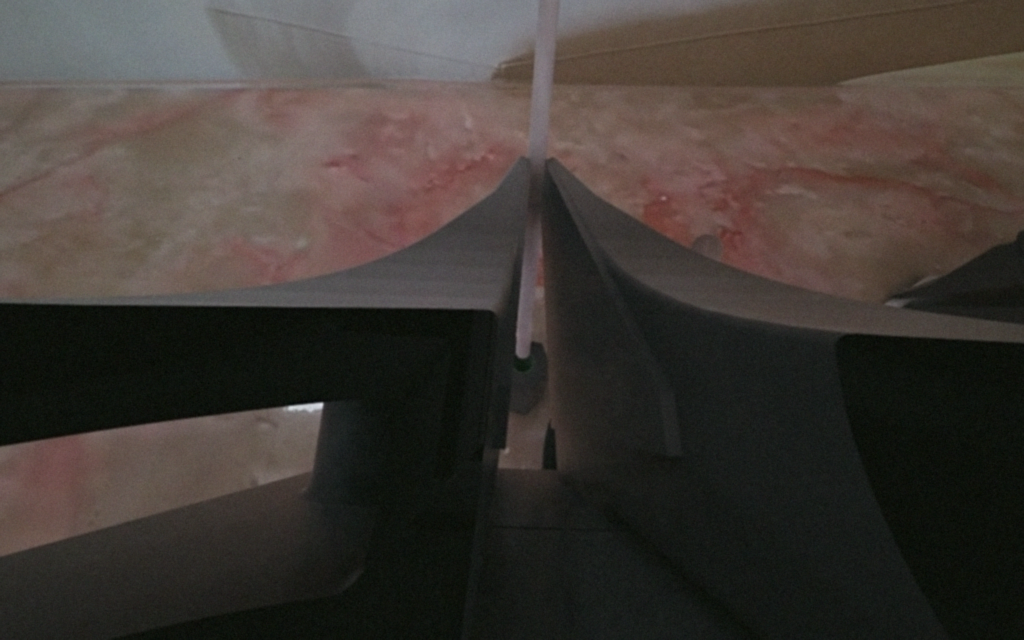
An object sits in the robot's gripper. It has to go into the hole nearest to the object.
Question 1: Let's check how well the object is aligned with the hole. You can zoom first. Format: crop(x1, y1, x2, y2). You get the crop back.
crop(480, 300, 580, 400)
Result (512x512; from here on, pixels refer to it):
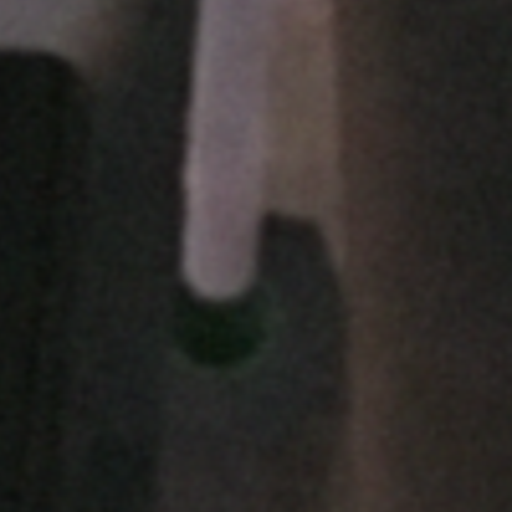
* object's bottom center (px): [218, 284]
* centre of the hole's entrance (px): [217, 316]
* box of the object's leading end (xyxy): [188, 260, 248, 309]
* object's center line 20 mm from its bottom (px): [228, 146]
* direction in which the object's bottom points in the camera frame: [-0.02, 0.64, 0.77]
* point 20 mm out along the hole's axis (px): [229, 223]
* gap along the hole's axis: 11.2 mm
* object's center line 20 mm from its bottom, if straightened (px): [230, 181]
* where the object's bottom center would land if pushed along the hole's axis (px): [212, 333]
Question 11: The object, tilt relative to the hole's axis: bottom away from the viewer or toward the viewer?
toward
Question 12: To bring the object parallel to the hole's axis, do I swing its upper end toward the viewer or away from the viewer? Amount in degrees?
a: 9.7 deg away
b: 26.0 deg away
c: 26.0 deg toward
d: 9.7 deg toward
d
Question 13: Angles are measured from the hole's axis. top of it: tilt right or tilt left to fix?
right
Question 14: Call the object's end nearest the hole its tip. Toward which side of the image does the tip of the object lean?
Right
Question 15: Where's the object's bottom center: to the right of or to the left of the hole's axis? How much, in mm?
0.3 mm left
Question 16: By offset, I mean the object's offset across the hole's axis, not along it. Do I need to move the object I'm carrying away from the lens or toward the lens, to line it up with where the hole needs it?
I need to move it away from the lens.
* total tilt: 9.8 deg
